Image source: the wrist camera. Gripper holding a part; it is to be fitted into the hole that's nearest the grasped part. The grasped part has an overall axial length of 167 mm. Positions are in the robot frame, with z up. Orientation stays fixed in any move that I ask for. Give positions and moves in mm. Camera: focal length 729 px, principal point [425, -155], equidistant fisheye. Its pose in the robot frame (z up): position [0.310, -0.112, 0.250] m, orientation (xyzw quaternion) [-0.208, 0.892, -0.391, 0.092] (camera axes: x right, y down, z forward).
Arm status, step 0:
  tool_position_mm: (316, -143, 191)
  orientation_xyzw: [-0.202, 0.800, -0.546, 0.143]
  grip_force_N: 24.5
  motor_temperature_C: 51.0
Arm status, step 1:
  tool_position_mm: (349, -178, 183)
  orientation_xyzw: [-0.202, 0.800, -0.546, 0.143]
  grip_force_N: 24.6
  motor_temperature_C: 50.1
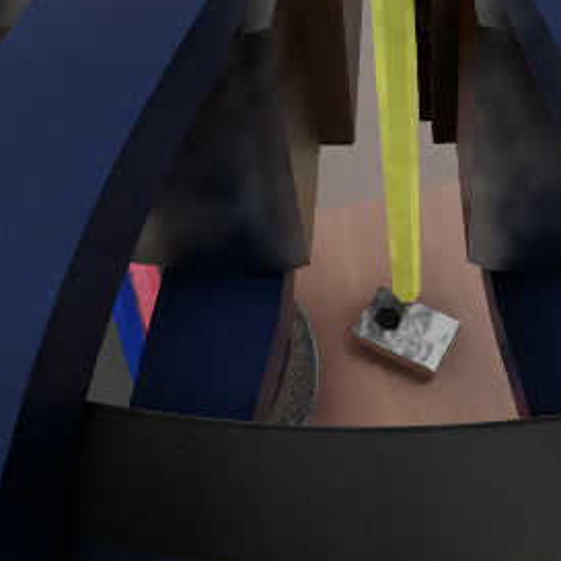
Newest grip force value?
24.6 N
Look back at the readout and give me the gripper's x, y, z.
(349, -178, 183)
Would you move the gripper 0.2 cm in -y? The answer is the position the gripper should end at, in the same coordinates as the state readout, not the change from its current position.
(349, -180, 183)
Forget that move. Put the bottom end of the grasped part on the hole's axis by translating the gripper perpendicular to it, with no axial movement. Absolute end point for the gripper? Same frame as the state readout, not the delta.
(353, -173, 183)
